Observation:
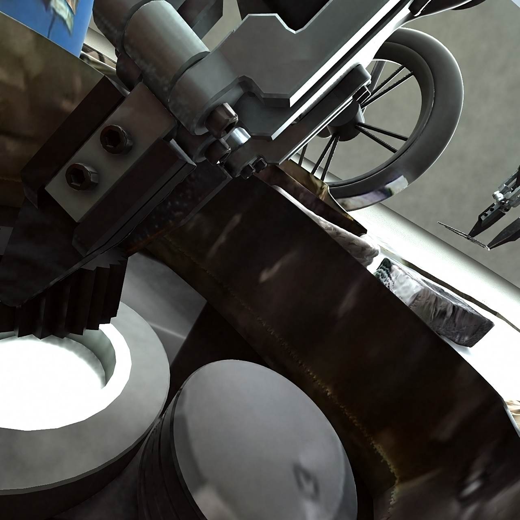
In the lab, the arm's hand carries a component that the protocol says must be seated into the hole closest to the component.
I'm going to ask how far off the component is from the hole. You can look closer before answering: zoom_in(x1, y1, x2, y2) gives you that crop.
zoom_in(0, 190, 250, 440)
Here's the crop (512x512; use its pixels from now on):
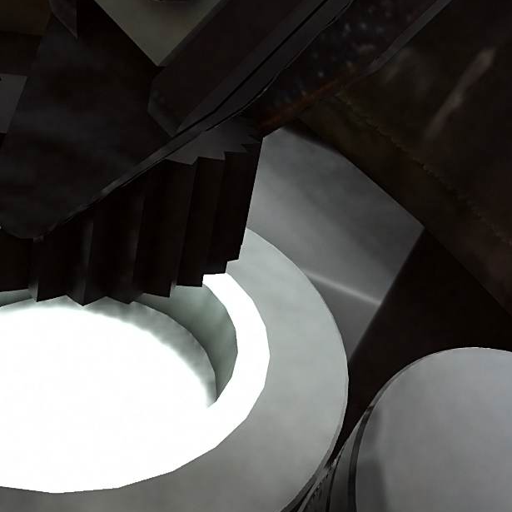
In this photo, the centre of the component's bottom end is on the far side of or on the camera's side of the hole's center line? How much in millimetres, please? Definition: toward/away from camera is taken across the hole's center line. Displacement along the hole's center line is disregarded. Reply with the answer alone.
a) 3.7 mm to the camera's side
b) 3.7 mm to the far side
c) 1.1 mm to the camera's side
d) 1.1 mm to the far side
b
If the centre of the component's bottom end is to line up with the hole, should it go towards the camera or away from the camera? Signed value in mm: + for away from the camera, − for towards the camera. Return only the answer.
-3.7
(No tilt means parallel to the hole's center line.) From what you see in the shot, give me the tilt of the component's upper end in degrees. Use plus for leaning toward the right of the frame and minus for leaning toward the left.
-9°
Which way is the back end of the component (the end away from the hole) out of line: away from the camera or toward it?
Away from the camera
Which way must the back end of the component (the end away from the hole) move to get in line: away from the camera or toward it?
Toward it
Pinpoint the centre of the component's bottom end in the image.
(106, 235)
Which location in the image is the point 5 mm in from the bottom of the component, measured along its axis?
(110, 206)
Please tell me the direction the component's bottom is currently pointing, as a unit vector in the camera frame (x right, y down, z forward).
[-0.28, 0.92, 0.25]
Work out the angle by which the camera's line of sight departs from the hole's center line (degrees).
43°
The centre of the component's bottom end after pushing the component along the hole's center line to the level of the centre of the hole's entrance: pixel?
(78, 315)
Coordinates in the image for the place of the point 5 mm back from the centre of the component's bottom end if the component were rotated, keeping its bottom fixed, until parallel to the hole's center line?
(115, 211)
